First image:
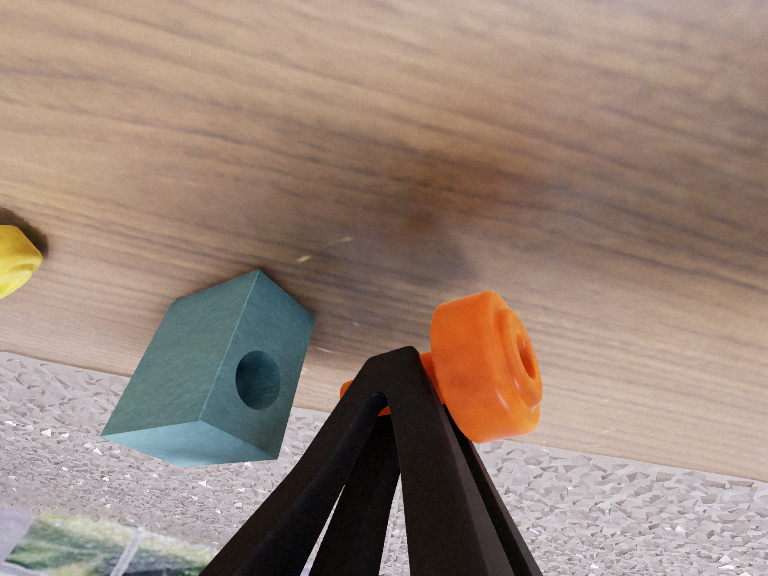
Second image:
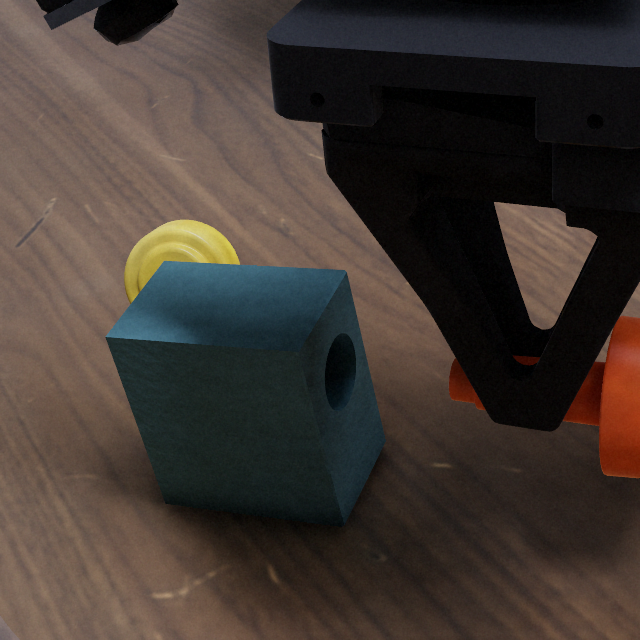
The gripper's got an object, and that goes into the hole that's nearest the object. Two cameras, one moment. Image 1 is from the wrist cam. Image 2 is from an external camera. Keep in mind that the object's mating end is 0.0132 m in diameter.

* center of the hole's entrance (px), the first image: (259, 379)
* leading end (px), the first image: (349, 398)
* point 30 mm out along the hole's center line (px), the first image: (334, 364)
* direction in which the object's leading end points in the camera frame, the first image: [-0.83, 0.32, 0.46]
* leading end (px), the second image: (454, 378)
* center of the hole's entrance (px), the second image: (340, 372)
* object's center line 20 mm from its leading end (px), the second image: (544, 388)
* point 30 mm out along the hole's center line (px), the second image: (462, 382)
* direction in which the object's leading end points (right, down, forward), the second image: [-0.94, -0.09, 0.34]
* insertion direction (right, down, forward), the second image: [-0.91, -0.06, 0.41]
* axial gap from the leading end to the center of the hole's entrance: 31.5 mm
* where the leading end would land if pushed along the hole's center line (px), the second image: (323, 367)
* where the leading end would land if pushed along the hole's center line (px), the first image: (268, 411)

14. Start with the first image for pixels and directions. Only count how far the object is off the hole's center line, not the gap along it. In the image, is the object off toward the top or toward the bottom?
Bottom

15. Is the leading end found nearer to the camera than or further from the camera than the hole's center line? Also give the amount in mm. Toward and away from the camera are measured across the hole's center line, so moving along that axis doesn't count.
2.5 mm further

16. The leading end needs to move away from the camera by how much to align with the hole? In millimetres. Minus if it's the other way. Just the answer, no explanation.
-2.5

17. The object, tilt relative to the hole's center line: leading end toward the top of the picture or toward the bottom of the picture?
down

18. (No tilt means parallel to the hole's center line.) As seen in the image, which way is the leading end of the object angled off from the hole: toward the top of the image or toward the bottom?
bottom

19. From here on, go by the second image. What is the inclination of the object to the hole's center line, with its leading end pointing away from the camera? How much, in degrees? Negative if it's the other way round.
-4

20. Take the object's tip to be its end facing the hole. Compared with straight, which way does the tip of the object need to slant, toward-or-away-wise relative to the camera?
Away from the camera

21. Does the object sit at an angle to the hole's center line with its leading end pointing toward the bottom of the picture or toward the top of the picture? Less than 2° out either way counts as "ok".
ok
